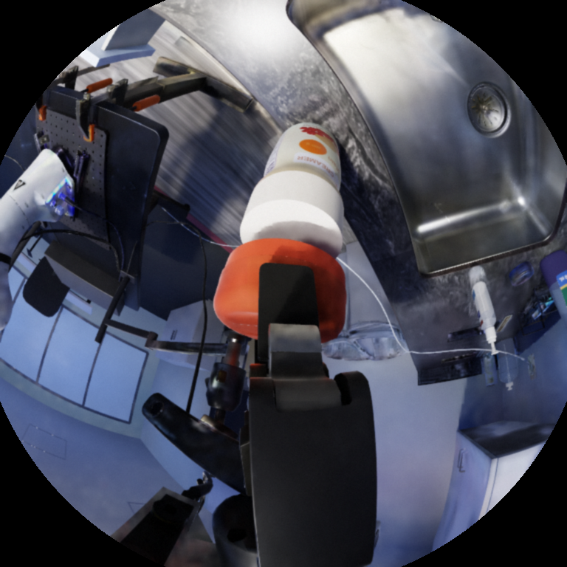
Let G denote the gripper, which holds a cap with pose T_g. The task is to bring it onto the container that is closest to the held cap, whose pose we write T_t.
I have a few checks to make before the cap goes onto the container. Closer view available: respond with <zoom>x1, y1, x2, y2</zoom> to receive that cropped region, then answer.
<zoom>180, 160, 410, 390</zoom>
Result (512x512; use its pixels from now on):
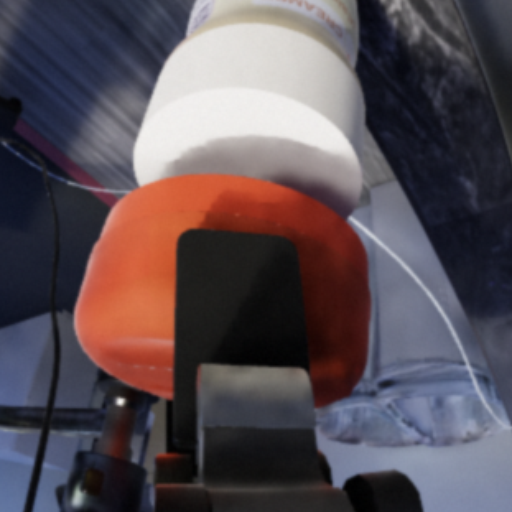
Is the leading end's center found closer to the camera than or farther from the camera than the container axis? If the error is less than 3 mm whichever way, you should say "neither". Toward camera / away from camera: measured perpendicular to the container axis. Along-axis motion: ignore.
farther
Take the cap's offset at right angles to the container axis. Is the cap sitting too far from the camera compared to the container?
Yes
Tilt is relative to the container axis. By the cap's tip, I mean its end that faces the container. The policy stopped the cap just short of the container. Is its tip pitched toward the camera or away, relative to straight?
Its tip is pitched toward the camera.
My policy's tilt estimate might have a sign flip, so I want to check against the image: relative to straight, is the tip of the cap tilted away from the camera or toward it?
The tip is tilted toward the camera.
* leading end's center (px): (234, 261)
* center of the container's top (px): (245, 184)
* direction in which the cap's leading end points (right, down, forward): [0.15, -0.86, 0.48]
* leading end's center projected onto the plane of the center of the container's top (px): (244, 205)
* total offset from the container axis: 9.3 mm
